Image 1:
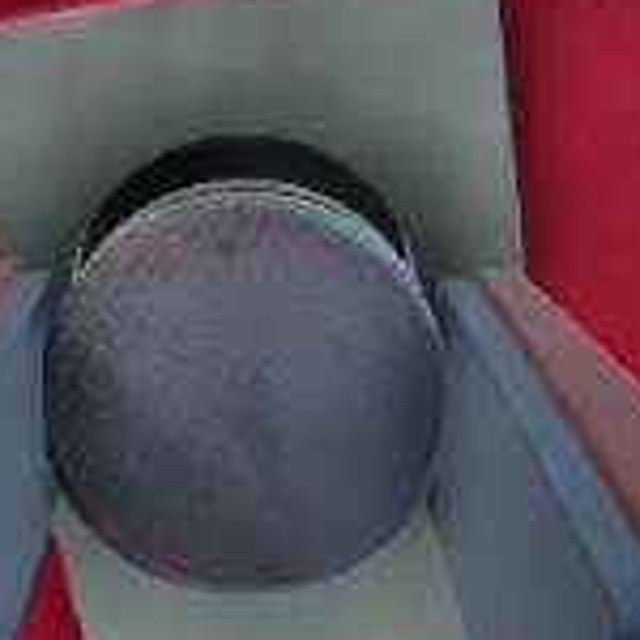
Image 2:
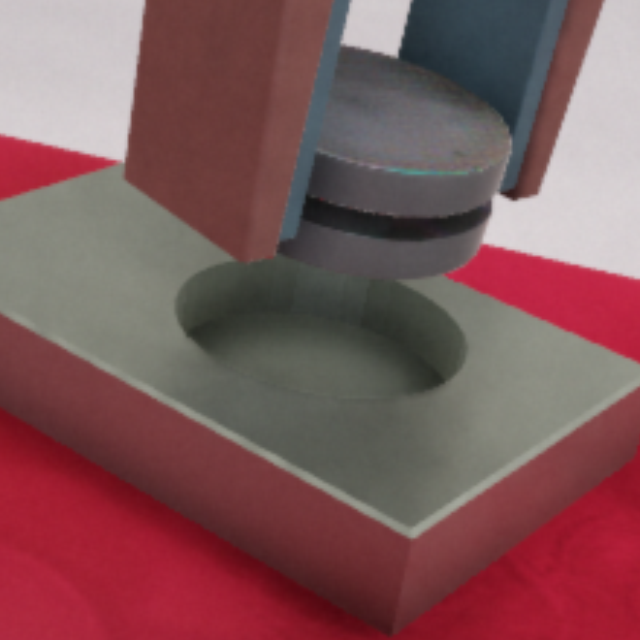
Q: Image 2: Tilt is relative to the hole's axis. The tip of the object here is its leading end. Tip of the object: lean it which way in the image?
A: Right

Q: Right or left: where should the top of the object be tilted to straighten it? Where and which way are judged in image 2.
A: left

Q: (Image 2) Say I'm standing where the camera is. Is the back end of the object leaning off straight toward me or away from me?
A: Toward

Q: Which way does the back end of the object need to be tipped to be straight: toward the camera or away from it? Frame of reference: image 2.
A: The back end needs to be tipped away from the camera.
